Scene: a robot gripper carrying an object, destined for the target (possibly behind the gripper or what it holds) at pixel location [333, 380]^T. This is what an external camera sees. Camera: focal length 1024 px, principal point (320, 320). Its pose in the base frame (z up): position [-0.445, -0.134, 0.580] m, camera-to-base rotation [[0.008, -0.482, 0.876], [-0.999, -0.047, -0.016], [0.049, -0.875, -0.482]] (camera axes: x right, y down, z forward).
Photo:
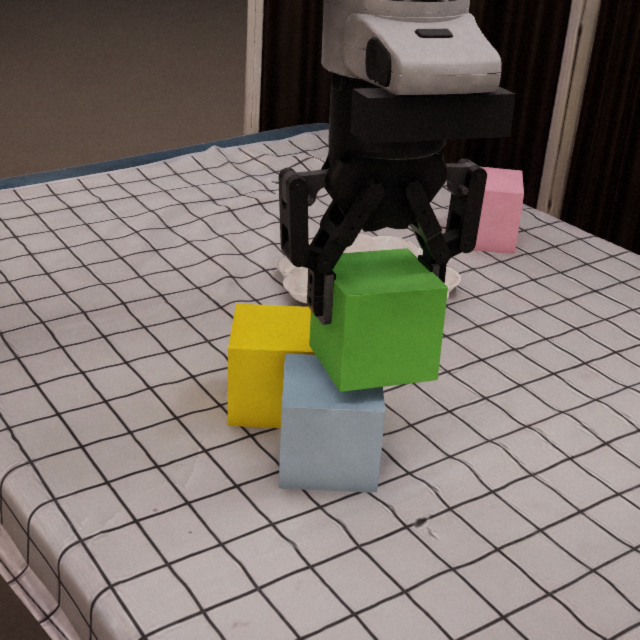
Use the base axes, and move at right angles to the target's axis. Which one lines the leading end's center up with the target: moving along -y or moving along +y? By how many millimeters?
26.7 mm +y
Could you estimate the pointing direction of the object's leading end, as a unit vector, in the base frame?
[-0.05, 0.00, -1.00]
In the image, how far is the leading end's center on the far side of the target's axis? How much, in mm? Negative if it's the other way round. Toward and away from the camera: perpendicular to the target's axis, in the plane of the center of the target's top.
13.9
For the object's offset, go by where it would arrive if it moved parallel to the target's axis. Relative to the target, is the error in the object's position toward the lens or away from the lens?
Away from the lens
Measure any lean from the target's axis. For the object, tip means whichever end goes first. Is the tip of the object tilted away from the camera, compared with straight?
No
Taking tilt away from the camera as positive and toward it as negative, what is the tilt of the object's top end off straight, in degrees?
+3°
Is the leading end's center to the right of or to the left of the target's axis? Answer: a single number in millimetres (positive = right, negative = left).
25.9
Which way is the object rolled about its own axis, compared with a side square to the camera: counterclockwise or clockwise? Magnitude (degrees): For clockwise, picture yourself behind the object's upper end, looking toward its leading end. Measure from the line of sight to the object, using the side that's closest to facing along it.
23° counterclockwise
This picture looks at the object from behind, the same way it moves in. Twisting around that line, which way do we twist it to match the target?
Clockwise.
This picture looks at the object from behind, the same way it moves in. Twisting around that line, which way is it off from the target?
Counterclockwise.
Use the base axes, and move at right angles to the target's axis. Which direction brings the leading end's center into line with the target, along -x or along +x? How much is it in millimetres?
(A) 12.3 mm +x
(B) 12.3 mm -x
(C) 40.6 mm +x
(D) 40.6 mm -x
B
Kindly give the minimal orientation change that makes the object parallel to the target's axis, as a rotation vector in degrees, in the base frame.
[0, -3, 0]
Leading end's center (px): (371, 362)
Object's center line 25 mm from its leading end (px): (374, 331)
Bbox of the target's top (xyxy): [280, 352, 385, 411]
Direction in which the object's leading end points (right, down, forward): [-0.05, 0.90, 0.43]
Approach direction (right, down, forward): [-0.05, 0.87, 0.48]
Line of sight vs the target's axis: 58°
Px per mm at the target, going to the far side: 0.8
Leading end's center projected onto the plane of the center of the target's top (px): (370, 373)
